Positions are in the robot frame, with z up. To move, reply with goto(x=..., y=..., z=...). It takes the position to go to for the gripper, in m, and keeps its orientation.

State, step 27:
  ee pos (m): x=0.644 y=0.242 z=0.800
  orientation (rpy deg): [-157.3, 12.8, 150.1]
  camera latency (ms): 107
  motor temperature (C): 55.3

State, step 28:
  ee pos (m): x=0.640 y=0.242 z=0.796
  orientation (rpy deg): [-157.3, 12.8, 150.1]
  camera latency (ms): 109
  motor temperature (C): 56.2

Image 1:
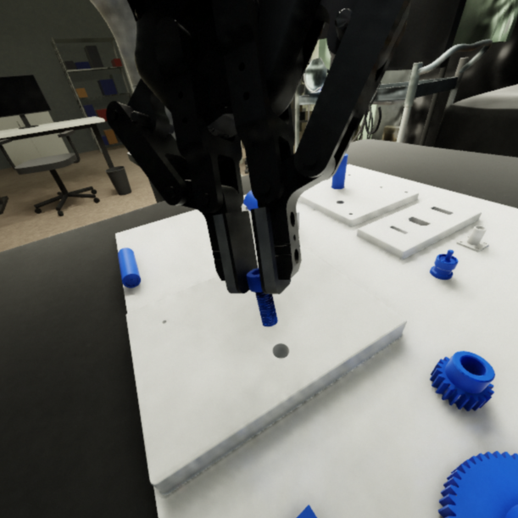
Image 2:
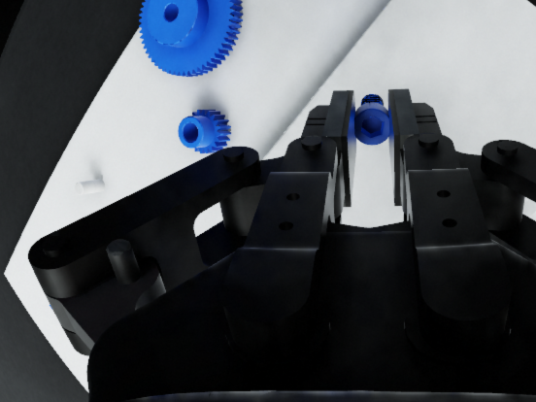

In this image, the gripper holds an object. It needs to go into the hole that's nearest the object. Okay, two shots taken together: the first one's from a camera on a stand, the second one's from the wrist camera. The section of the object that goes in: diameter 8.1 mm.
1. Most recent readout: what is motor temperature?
56.2 C

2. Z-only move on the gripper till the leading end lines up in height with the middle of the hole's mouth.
goto(x=0.640, y=0.242, z=0.774)

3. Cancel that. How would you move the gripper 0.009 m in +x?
goto(x=0.649, y=0.242, z=0.796)
